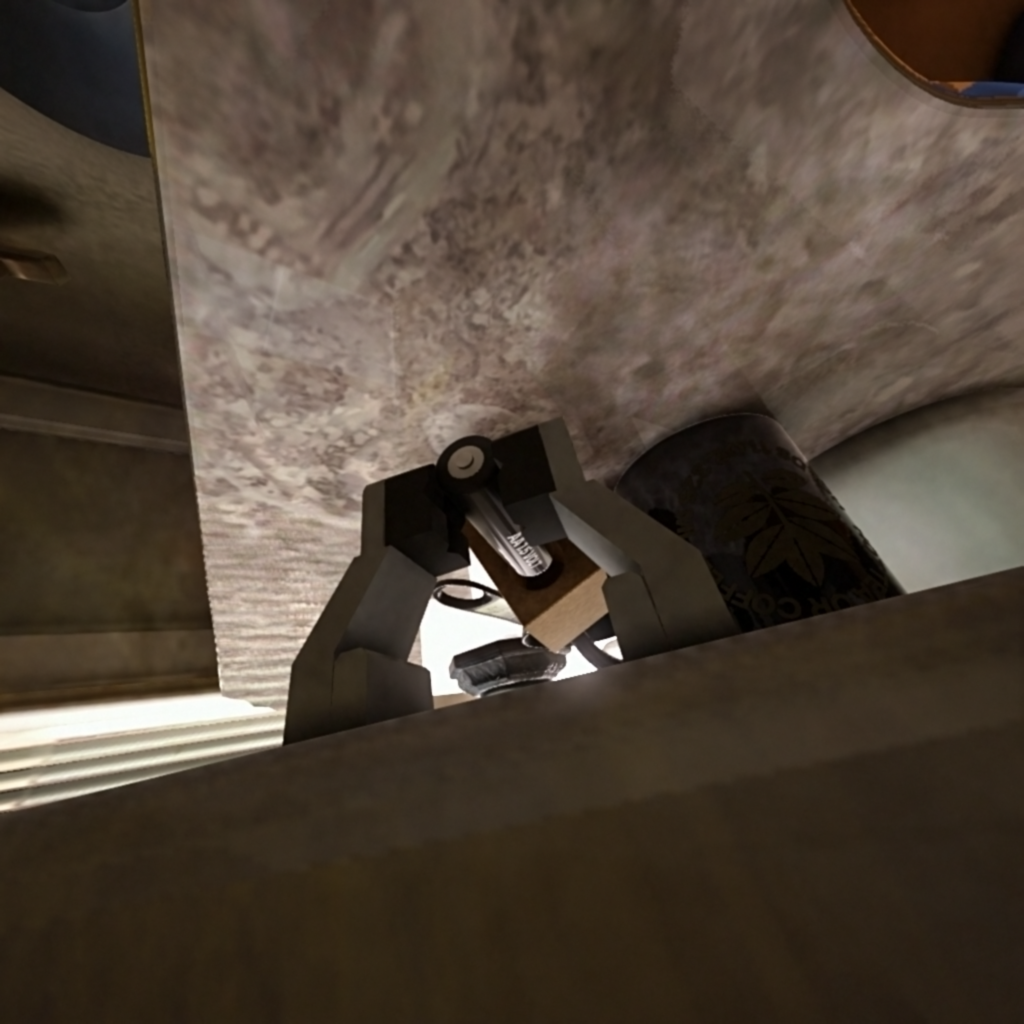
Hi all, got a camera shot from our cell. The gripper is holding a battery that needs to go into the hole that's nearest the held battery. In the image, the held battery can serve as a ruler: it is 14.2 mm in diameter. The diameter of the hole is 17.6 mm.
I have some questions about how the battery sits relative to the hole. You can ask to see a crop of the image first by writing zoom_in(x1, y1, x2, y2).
zoom_in(420, 450, 590, 620)
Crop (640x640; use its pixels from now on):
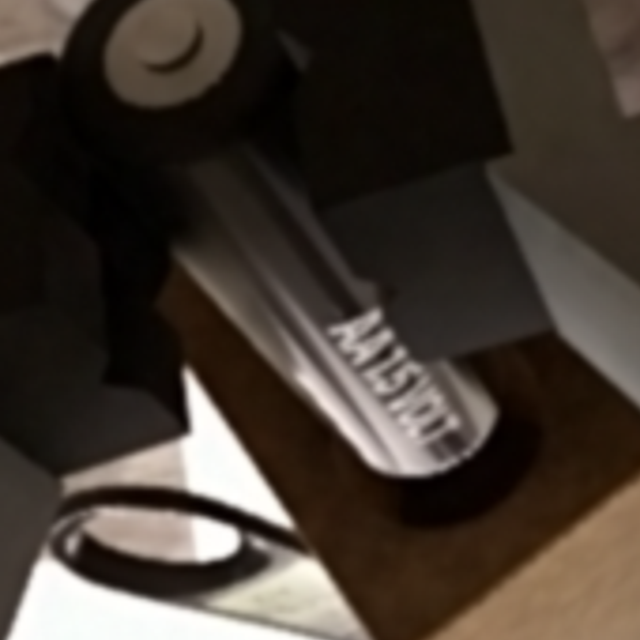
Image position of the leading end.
(418, 393)
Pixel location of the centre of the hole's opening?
(435, 421)
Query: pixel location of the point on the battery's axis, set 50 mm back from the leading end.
(167, 39)
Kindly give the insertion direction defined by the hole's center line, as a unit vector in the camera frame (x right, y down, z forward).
[0.29, 0.46, 0.84]
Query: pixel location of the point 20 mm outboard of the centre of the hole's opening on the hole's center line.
(365, 319)
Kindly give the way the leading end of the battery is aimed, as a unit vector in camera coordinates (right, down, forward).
[0.30, 0.46, 0.84]
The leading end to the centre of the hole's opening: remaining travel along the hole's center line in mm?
2.3 mm
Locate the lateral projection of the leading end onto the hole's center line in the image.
(428, 411)
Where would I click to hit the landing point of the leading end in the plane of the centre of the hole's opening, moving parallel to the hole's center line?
(426, 403)
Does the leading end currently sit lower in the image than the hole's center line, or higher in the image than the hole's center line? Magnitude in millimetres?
higher, 1.7 mm
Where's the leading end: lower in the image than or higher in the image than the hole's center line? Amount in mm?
higher, 1.7 mm
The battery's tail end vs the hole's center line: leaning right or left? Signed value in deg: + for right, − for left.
-1
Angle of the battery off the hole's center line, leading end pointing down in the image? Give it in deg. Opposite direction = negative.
0
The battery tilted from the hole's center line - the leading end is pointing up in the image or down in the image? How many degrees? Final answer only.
0°
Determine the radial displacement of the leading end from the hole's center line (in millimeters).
1.8 mm
